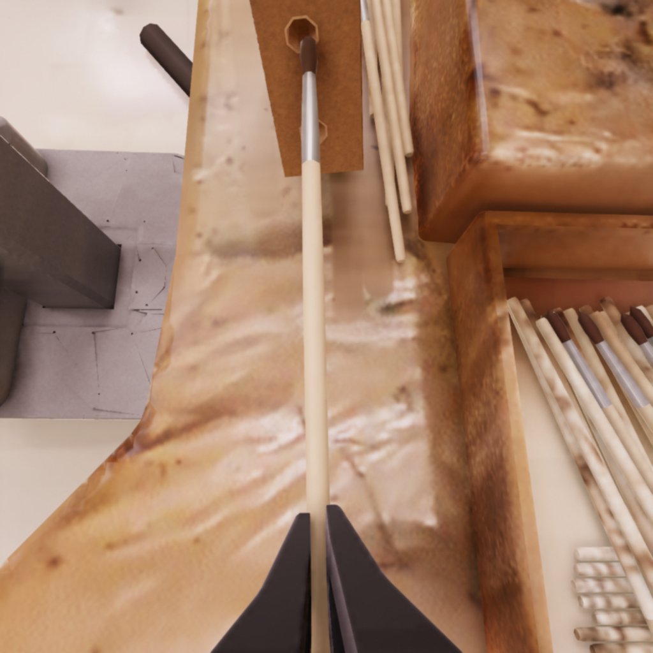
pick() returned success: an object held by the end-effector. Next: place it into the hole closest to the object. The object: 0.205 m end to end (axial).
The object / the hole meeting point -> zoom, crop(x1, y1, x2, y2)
crop(260, 0, 360, 100)
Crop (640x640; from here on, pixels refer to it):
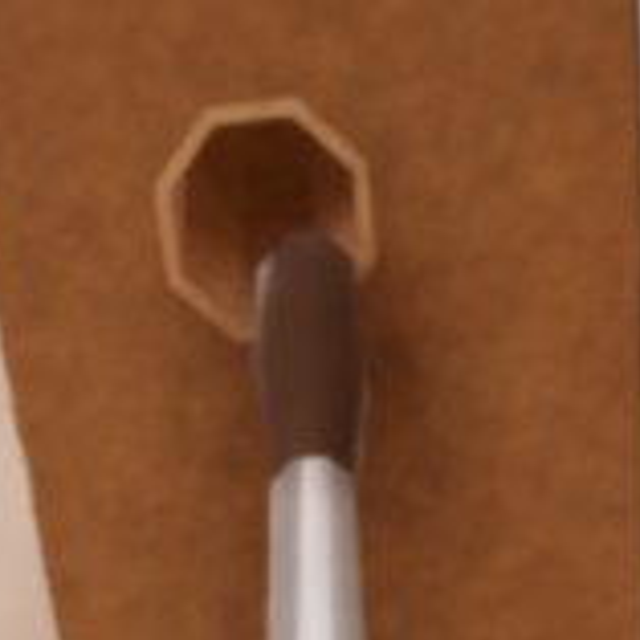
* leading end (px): (307, 223)
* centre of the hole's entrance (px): (266, 224)
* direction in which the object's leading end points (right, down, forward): [-0.03, -0.96, 0.27]
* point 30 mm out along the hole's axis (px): (265, 508)
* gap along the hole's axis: 1.4 mm
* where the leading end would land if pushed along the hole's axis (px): (307, 211)
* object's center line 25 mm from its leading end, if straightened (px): (311, 457)
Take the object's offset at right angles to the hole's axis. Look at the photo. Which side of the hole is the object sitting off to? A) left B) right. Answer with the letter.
B
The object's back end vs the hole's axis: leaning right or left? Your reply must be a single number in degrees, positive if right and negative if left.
1
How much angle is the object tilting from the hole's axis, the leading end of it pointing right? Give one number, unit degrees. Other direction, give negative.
-1
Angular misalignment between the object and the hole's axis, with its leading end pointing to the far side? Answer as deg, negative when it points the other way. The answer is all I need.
-18
